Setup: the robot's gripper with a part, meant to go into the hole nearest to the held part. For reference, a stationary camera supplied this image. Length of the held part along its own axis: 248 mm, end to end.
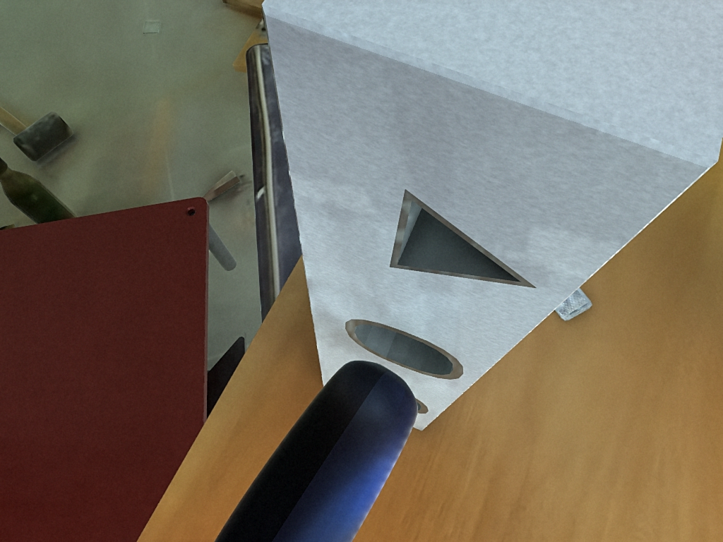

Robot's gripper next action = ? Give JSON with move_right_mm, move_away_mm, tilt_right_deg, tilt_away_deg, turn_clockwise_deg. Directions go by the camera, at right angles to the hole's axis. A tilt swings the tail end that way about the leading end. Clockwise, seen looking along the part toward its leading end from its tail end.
{"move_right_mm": 1.0, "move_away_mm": 4.9, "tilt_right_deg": 10, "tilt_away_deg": -2, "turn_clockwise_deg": 0}

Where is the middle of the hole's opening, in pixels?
(402, 350)

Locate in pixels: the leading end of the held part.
(389, 373)

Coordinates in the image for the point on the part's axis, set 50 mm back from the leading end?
(296, 523)

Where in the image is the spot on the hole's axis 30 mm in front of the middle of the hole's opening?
(367, 439)

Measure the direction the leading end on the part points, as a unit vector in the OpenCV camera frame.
[0.54, -0.78, 0.31]

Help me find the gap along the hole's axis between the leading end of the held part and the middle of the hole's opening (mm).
9.8 mm

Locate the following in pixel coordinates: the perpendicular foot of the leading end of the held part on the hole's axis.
(391, 378)

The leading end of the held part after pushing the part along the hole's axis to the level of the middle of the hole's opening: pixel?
(401, 345)

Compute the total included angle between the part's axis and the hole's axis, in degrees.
10.1 degrees
